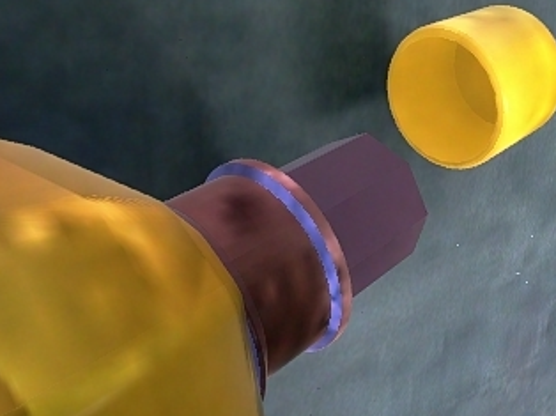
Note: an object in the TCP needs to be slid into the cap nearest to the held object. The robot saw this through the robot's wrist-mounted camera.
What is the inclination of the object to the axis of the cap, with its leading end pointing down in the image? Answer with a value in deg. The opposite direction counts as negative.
-1
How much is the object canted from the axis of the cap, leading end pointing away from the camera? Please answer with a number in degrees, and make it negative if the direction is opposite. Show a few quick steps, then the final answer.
Leading end at (372, 196)
50 mm back along its center line: (118, 346)
If it were straight, that would be at (112, 340)
The difference has a component of 2.0 px closer to the camera
At about 2.51 px/mm, that's 2.0 / 2.51 = 0.8 mm
Its back end leans asin(0.8 / 50) = 1° that way, so its leading end points farther from the camera
Final answer: 1
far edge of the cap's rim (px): (400, 123)
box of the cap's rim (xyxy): [392, 36, 496, 162]
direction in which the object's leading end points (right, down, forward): [0.64, -0.38, 0.67]
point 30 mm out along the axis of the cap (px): (334, 149)
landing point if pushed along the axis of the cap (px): (454, 151)
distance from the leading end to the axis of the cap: 10.5 mm
